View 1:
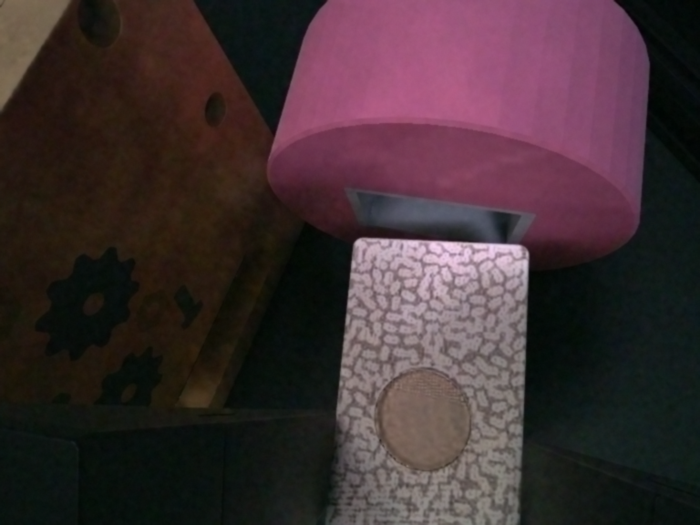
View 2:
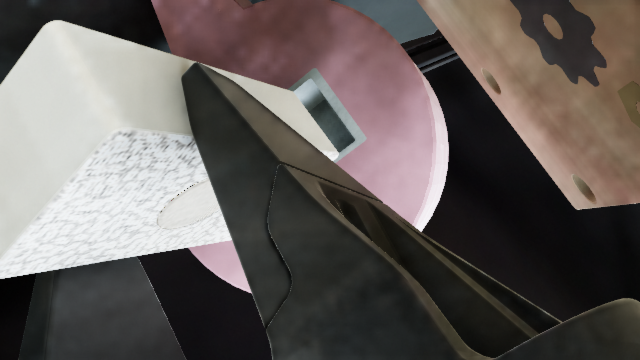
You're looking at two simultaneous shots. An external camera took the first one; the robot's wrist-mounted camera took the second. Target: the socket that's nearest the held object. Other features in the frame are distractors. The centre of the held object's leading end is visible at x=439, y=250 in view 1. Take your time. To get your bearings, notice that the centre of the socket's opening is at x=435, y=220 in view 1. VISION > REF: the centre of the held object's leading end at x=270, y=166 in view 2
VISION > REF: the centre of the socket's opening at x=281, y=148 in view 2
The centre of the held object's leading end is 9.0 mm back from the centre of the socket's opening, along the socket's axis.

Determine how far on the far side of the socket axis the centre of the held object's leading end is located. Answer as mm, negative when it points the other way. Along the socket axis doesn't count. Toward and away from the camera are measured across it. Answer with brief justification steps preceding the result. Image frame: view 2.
View 2: leading end at x=270, y=166, socket at x=281, y=148
View 1: leading end at x=439, y=250, socket at x=435, y=220
Let g be the gap along the axis, d the offset away from view 2's camera, and s the offset downward in view 2
s ≈ 5.1 mm
In view 2 it looks 2.4 mm out along the axis: 0.4 g + 0.92 d - 0.04 s = 2.4
In view 1 it looks 6.7 mm out along the axis: 0.93 g + 0.22 d - 0.28 s = 6.7
Solving: g = 9.0 mm, d = -1.1 mm
Final answer: -1.1

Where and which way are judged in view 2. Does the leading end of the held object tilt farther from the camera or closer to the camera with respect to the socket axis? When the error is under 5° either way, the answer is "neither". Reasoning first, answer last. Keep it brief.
Leading end at x=270, y=166
50 mm back along its center line: x=121, y=159
If it were straight, that would be at x=150, y=162
The difference has a component of 30.7 px farther from the camera
At about 4.73 px/mm, that's 30.7 / 4.73 = 6.5 mm
Its back end leans asin(6.5 / 50) = 7° that way, so its leading end points closer to the camera
Final answer: Closer

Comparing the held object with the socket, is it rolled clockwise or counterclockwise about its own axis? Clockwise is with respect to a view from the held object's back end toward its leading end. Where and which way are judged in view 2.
Counterclockwise

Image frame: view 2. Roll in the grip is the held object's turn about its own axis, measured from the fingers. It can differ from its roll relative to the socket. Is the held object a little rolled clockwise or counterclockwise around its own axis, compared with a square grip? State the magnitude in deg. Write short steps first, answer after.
Across its leading end, its midline runs from x=250, y=136 to x=291, y=198
Square in the fingers, that would run from x=250, y=135 to x=290, y=199
So it's rolled about 1° counterclockwise
Final answer: Counterclockwise, 1°

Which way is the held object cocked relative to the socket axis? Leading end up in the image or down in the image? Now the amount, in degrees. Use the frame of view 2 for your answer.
0°

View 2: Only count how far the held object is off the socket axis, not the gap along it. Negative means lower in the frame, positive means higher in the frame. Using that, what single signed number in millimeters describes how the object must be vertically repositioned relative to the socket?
+5.1 mm

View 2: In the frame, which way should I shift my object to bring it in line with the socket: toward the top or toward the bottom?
top
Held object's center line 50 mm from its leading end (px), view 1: x=423, y=479
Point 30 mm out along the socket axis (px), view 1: x=412, y=340
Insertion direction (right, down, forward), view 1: [0.22, -0.95, 0.24]
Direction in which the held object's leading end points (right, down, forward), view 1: [0.11, -0.98, 0.18]
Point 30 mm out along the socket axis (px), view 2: x=229, y=142
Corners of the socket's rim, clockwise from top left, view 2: x=214, y=156, x=311, y=76, x=355, y=140, x=252, y=217
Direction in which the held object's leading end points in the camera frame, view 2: [0.45, 0.00, 0.90]
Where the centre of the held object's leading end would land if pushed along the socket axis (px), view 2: x=283, y=167
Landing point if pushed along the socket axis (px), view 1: x=446, y=215

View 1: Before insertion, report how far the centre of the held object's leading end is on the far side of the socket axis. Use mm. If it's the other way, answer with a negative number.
-4.7
